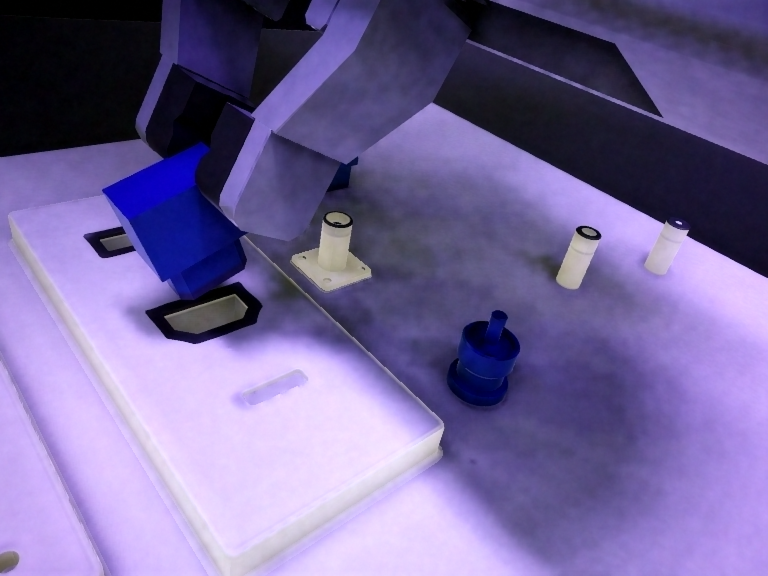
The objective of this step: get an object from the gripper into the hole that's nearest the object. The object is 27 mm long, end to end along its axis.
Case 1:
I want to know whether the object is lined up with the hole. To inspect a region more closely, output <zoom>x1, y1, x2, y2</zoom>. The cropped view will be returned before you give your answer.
<zoom>110, 40, 420, 350</zoom>
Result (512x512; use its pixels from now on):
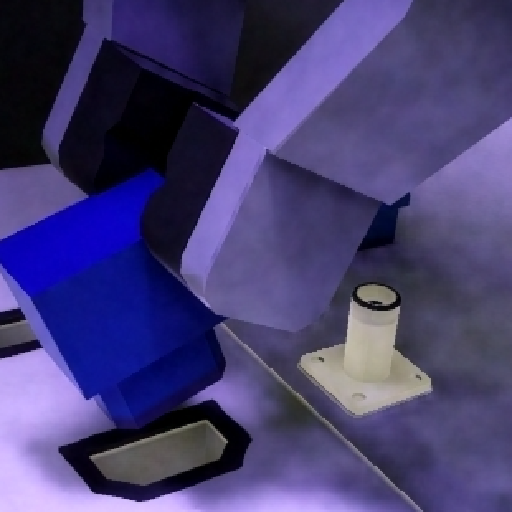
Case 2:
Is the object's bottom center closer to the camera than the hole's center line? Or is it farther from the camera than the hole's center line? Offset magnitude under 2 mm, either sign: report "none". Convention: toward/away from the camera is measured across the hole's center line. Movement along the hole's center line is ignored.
none
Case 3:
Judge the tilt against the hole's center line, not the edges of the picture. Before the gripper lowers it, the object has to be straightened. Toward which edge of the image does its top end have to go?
Right
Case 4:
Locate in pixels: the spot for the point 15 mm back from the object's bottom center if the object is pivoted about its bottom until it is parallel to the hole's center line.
[166, 290]
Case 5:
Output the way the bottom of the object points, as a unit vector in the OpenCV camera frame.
[0.09, 0.66, 0.74]
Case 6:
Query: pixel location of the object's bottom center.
[166, 388]
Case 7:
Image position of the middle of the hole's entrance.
[165, 451]
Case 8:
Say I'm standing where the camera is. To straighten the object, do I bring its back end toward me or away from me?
Away
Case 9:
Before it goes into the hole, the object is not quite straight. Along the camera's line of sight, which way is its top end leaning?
Toward the camera
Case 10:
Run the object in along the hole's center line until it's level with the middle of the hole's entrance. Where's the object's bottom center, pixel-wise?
[166, 451]
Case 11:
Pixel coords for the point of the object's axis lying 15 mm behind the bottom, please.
[128, 304]
